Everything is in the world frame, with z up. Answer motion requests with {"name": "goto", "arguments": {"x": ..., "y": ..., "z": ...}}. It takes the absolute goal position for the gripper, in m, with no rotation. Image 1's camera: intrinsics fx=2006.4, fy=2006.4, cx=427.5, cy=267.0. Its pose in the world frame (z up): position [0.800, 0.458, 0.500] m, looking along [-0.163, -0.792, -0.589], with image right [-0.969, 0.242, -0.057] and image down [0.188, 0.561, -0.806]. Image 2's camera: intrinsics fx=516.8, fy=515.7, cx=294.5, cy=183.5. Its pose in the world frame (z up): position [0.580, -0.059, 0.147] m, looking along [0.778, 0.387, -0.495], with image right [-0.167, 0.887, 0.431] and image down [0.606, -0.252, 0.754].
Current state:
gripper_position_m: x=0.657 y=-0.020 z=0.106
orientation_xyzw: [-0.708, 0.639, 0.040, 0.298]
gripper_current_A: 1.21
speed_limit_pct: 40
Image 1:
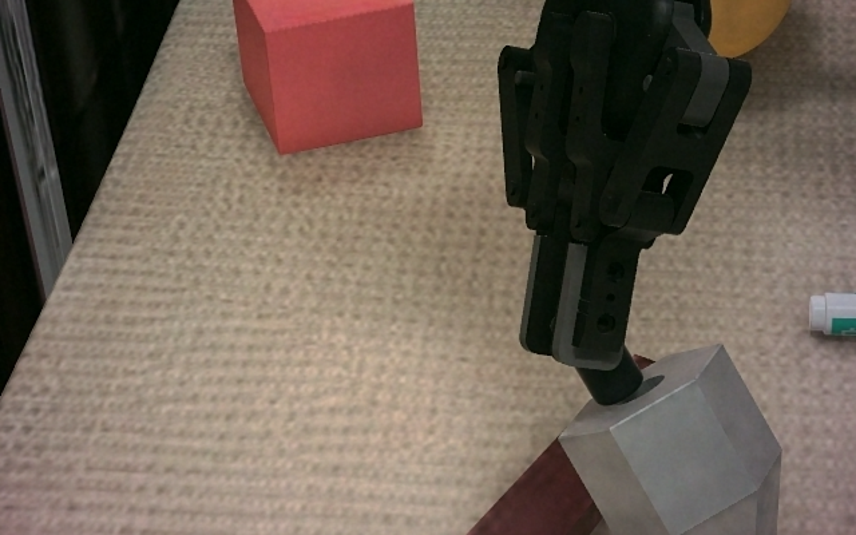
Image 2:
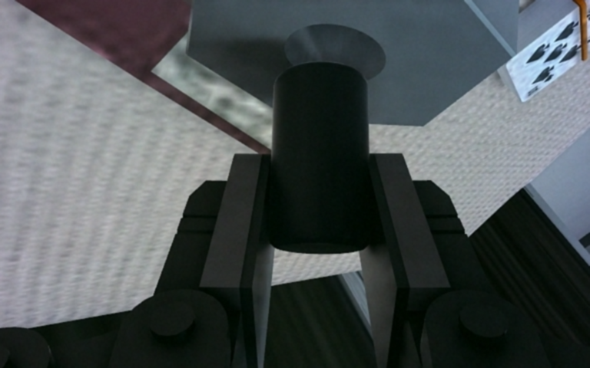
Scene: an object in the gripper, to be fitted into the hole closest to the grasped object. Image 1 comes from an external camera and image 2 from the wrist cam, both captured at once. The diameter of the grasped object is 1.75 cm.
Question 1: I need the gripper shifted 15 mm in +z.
{"name": "goto", "arguments": {"x": 0.657, "y": -0.020, "z": 0.121}}
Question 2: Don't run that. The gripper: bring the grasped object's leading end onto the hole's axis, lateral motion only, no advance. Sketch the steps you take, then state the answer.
Now at x=0.657 y=-0.020 z=0.106
Move by x=-0.005 y=0.000 z=0.002
x: 0.657 - 0.005 = 0.652
y: -0.020 + 0.000 = -0.020
z: 0.106 + 0.002 = 0.108
So: {"name": "goto", "arguments": {"x": 0.652, "y": -0.020, "z": 0.108}}
